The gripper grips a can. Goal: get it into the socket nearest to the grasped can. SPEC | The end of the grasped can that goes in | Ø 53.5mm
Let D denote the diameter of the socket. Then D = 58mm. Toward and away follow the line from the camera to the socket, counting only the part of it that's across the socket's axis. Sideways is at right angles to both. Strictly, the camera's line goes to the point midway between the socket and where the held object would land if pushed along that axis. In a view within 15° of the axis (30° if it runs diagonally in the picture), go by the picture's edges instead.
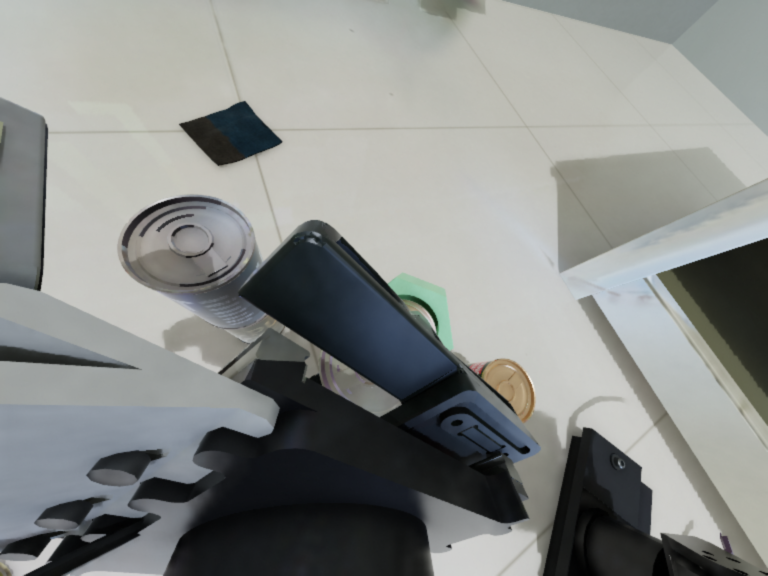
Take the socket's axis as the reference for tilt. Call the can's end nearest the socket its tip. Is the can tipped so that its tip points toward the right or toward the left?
Its tip points toward the right.
